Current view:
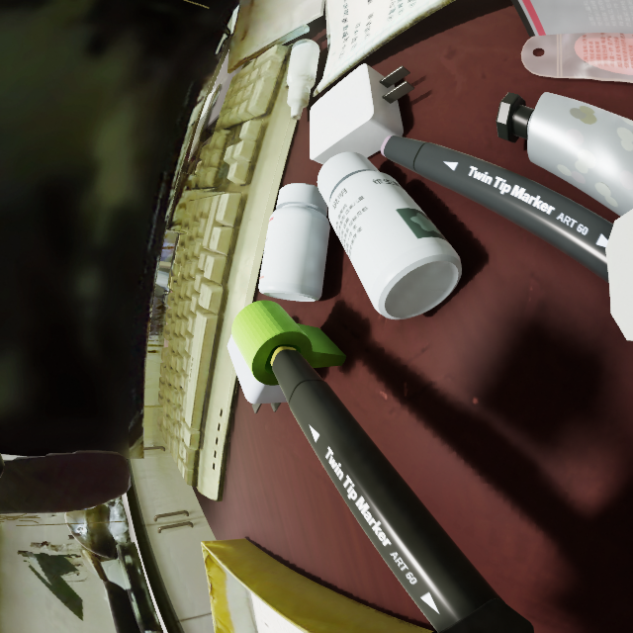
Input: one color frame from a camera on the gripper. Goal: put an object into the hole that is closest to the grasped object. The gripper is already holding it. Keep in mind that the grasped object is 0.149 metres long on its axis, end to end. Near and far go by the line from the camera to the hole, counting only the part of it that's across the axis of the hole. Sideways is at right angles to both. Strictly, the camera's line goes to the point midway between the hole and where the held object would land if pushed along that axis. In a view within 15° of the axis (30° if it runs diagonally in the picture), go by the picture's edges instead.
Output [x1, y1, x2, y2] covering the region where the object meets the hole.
[200, 300, 350, 450]
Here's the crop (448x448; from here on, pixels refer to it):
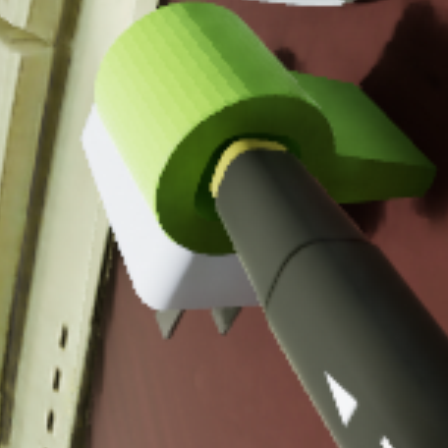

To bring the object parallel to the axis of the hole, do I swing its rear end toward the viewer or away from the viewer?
away

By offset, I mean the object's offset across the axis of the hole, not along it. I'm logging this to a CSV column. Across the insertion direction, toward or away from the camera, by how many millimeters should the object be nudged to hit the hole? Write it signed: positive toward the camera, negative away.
-3

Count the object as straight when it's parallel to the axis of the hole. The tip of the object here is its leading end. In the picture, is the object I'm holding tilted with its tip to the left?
No

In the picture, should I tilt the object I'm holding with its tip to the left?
Yes
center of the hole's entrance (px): (248, 179)
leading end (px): (249, 170)
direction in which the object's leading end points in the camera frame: [-0.43, -0.46, 0.77]
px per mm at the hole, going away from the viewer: 4.8
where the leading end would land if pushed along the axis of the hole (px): (245, 165)
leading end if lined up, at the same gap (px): (251, 184)
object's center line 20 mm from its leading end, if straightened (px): (315, 260)
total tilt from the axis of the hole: 4.7°
